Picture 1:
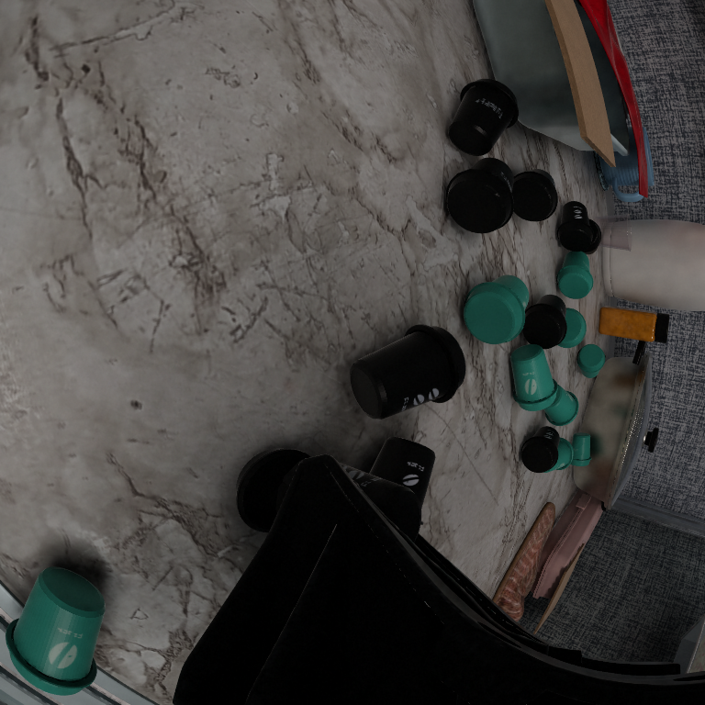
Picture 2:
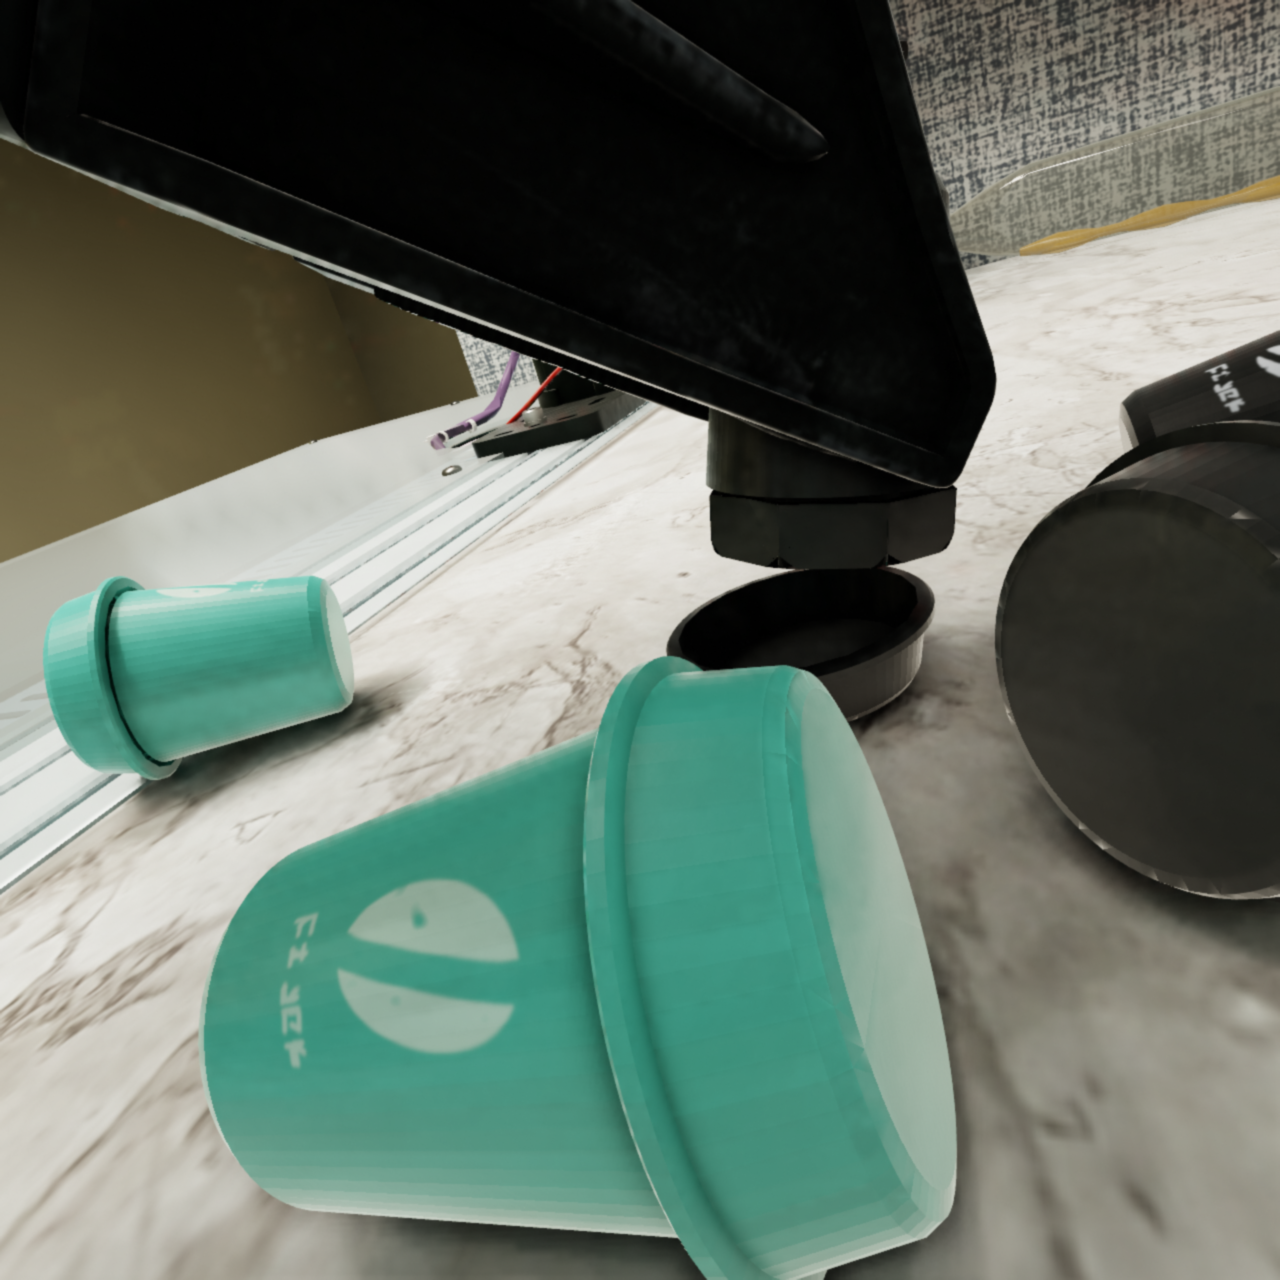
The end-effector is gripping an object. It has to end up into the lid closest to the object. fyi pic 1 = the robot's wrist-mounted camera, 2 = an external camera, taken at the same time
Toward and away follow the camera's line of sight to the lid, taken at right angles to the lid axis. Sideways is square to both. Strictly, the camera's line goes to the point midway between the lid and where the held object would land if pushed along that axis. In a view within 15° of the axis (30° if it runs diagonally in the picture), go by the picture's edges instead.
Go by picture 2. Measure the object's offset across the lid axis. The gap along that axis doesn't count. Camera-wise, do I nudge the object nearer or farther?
farther
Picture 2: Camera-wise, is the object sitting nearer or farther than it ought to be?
nearer
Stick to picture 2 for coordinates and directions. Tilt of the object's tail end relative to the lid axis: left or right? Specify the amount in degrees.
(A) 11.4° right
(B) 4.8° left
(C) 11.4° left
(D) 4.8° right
A
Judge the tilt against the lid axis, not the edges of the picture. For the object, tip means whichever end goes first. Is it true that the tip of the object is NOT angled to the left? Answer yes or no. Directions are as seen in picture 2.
no
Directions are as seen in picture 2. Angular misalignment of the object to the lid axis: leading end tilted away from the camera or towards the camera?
Towards
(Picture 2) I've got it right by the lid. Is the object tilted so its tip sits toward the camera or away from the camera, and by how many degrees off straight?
Tip toward the camera, 5.6°
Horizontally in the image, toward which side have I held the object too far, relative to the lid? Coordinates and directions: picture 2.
The right.
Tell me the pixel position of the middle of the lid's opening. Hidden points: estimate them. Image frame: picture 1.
[282, 493]
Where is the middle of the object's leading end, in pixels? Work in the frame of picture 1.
[309, 496]
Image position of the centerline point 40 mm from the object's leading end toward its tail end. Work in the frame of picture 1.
[398, 528]
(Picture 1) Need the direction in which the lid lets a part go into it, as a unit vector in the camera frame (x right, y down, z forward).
[-0.63, -0.16, 0.76]
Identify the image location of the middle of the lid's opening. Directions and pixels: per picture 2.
[793, 614]
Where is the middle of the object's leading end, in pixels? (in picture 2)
[827, 541]
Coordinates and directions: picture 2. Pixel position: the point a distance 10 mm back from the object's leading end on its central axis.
[828, 462]
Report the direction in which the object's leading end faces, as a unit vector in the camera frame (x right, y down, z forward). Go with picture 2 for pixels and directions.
[0.07, 0.94, 0.32]
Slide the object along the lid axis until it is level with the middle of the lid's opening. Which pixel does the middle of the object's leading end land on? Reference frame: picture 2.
[841, 608]
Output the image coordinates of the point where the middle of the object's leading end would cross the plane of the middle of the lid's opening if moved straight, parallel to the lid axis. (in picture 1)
[295, 485]
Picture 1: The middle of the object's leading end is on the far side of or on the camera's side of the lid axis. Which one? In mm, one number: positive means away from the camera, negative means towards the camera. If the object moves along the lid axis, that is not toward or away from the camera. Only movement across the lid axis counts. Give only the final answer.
2
